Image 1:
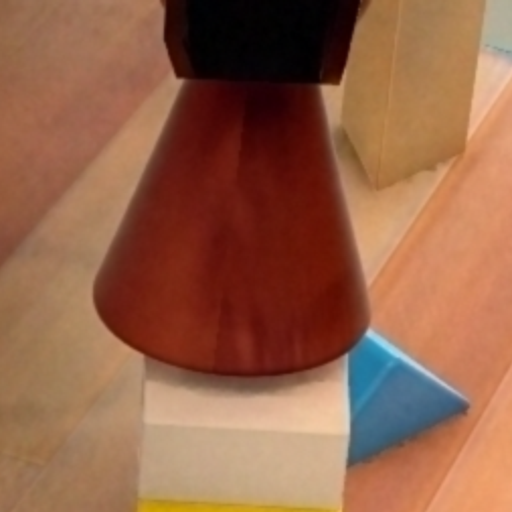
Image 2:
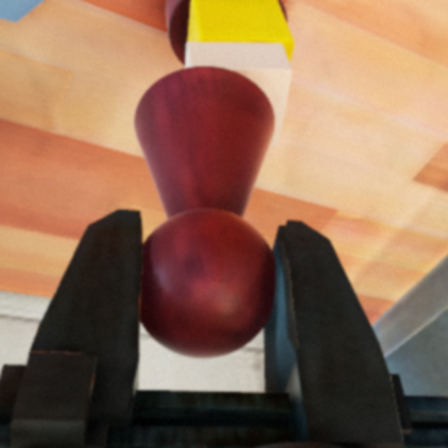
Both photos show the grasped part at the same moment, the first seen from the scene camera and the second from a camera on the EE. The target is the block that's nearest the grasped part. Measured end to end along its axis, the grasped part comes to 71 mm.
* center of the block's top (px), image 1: x=247, y=364
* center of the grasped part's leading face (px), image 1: x=232, y=309
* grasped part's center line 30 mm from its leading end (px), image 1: x=249, y=118
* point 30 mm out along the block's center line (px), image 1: x=264, y=183
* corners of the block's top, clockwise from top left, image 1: x=146, y=297, x=347, y=311, x=352, y=433, x=140, y=420
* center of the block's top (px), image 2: x=237, y=111
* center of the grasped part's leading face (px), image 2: x=205, y=123
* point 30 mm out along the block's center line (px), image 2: x=255, y=184
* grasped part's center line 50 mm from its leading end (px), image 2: x=207, y=263
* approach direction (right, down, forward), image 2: [-0.17, -0.69, 0.70]
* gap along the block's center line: 2.4 mm
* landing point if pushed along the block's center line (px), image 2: x=204, y=117
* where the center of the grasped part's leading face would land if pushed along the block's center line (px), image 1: x=230, y=323
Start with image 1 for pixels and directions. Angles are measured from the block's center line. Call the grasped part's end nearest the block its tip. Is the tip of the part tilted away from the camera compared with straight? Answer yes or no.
no
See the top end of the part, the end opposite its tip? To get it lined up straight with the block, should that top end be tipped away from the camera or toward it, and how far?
Toward the camera, 5.8 degrees.
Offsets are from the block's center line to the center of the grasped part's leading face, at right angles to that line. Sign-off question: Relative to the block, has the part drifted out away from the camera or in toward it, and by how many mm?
Out away from the camera, 9.3 mm
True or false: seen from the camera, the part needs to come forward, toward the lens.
True
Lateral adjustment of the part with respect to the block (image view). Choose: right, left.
Right
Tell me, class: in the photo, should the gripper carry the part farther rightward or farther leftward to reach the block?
It should carry it farther rightward.
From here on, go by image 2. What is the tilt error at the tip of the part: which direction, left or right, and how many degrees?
Right, 5.6°
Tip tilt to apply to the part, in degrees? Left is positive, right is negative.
+5.6°
